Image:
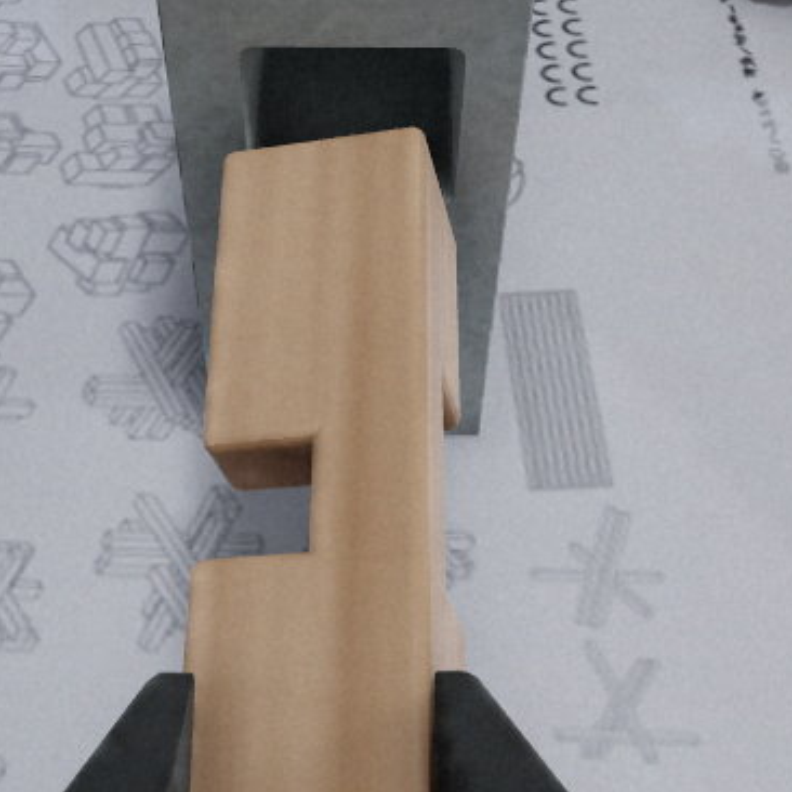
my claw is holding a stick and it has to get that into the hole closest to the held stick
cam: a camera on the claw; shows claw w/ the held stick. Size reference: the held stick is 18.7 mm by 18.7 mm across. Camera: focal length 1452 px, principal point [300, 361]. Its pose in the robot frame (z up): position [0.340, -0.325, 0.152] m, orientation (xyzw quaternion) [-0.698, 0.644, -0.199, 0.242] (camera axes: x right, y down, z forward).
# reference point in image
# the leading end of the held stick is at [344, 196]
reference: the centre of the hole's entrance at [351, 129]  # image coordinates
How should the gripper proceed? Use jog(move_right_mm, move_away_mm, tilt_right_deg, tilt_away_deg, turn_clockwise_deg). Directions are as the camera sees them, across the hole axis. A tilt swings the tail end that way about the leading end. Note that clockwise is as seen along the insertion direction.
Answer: jog(0.5, -4.9, 0, -5, 13)

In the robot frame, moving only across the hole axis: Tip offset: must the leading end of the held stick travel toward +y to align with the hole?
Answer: no

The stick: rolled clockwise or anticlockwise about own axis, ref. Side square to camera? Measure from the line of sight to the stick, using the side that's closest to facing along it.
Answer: anticlockwise

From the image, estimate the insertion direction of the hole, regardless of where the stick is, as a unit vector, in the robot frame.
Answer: [1.00, 0.05, 0.00]

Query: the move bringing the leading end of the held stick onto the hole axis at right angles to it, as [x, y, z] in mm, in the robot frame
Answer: [0.0, -0.7, 4.9]
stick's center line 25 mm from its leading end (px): [338, 427]
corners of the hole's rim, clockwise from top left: [237, 46], [467, 48], [453, 204], [250, 202]
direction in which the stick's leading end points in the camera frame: [0.04, -0.85, 0.52]

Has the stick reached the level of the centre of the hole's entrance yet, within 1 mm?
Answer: no
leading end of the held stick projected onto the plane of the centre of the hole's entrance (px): [345, 166]
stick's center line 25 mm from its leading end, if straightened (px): [337, 413]
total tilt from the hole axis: 5°
